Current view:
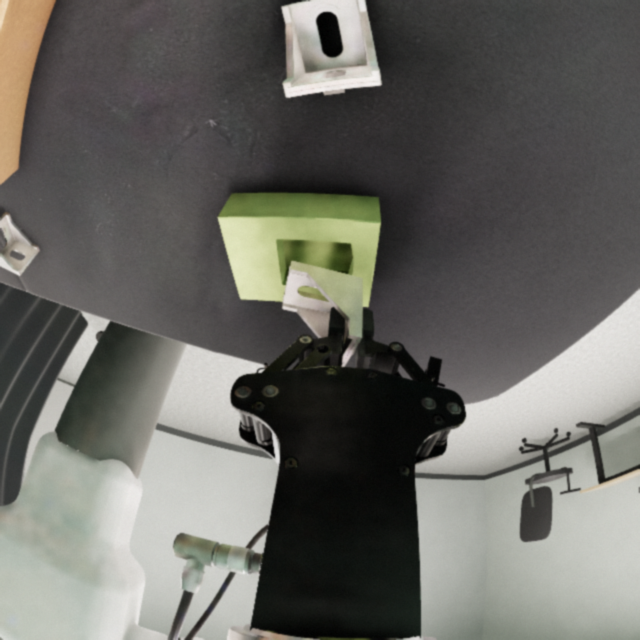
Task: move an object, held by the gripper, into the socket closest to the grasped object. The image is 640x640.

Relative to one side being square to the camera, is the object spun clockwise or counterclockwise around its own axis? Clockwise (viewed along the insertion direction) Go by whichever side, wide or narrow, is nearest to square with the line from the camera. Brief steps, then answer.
Across its leading end, its midline runs from (291, 280) to (352, 293)
Square to the camera, that would run from (290, 282) to (353, 290)
So it's rolled about 8° clockwise
Answer: Clockwise
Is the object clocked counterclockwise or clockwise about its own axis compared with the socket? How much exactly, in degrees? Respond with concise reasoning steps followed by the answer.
Across its leading end, its midline runs from (291, 280) to (352, 293)
Matched to the socket, that would run from (291, 284) to (353, 288)
So it's rolled about 13° clockwise
Answer: 13 degrees clockwise
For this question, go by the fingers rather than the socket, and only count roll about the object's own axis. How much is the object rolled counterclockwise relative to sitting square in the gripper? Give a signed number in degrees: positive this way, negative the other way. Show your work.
Across its leading end, its midline runs from (291, 280) to (352, 293)
Square in the fingers, that would run from (291, 284) to (353, 289)
So it's rolled about 12° clockwise
Answer: -12
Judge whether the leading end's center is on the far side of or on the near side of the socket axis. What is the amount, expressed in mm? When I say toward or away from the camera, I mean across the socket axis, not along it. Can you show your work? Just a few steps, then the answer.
Leading end at (322, 286), socket at (315, 265)
Gap along the axis ≈ 9.6 mm
Pushed straight in, it lands at (323, 275)
Its miss has a component of 8.5 px to the far side
Scale that way ≈ 1.24 px/mm
Offset = 8.5 / 1.24 = 6.9 mm
Answer: 6.9 mm to the far side
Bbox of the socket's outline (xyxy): [275, 239, 355, 289]
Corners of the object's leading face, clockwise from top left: (292, 275), (354, 289), (350, 297), (290, 284)
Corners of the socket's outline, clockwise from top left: (275, 239), (355, 242), (351, 289), (282, 285)
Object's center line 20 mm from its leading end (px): (318, 314)
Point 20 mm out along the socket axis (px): (311, 290)
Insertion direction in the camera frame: [0.10, -0.79, 0.61]
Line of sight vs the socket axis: 43 degrees
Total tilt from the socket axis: 1 degree
